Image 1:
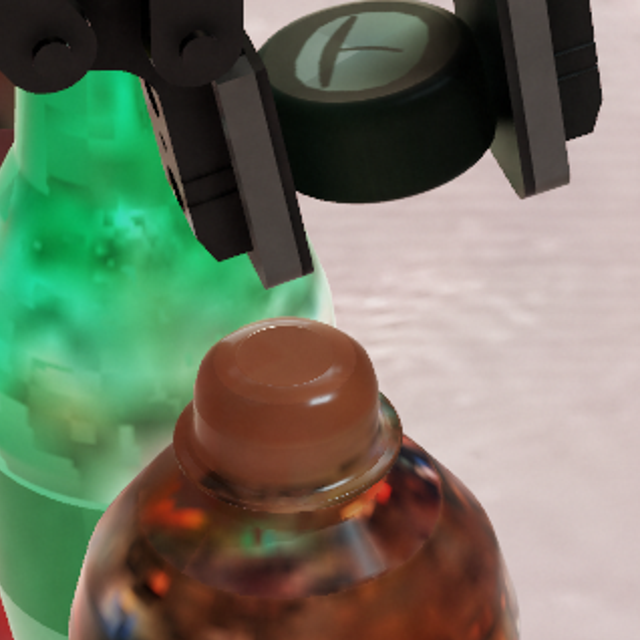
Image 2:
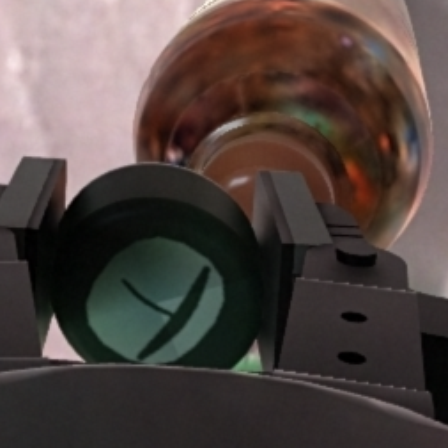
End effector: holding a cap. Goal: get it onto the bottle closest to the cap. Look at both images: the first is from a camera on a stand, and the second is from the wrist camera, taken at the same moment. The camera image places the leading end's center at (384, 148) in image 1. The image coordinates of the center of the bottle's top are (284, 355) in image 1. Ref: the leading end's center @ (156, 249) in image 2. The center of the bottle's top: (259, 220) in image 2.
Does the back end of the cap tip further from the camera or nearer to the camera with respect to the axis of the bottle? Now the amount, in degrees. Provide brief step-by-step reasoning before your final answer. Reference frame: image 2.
If it were straight, the cap would be seen about 23° from end-on
It's seen about 27° from end-on
Its back end leans 27 - 23 = 4° further from the camera, so its leading end points nearer to the camera
Final answer: Further, 4°
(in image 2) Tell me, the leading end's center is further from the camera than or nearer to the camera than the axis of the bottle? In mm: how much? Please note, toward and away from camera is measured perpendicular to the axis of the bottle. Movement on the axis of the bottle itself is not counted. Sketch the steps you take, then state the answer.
Image 2: leading end at (156, 249), bottle at (259, 220)
Image 1: leading end at (384, 148), bottle at (284, 355)
Let g be the gap along the axis, d the offset away from image 2's camera, and s the offset to the right in image 2
s ≈ -14.5 mm
In image 2 it looks 8.2 mm out along the axis: 0.34 g + 0.93 d + 0.09 s = 8.2
In image 1 it looks 27.1 mm out along the axis: 0.79 g + 0.61 d - 0.02 s = 27.1
Solving: g = 36.3 mm, d = -3.0 mm
Final answer: Nearer, 3.0 mm
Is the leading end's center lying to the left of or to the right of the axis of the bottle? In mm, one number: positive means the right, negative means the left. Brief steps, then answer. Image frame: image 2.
Leading end at (156, 249), bottle at (259, 220)
Gap along the axis ≈ 36.4 mm
Pushed straight on, it lands at (190, 177)
Its miss has a component of 79.9 px to the left
Scale that way ≈ 5.51 px/mm
Offset = 79.9 / 5.51 = 14.5 mm
Final answer: -14.5
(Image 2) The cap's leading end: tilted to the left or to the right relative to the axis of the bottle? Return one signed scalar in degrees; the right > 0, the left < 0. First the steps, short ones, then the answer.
Leading end at (156, 249)
10 mm back along its center line: (155, 281)
If it were straight, that would be at (145, 275)
The difference has a component of 11.5 px to the right
At about 6.96 px/mm, that's 11.5 / 6.96 = 1.7 mm
Its back end leans asin(1.7 / 10) = 10° that way, so its leading end points to the left
Final answer: -10
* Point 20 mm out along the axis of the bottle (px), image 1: (279, 240)
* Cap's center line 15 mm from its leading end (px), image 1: (363, 53)
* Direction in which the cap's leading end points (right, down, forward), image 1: [0.17, 0.78, 0.60]
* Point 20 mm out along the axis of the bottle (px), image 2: (250, 261)
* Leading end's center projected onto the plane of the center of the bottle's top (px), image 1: (389, 363)
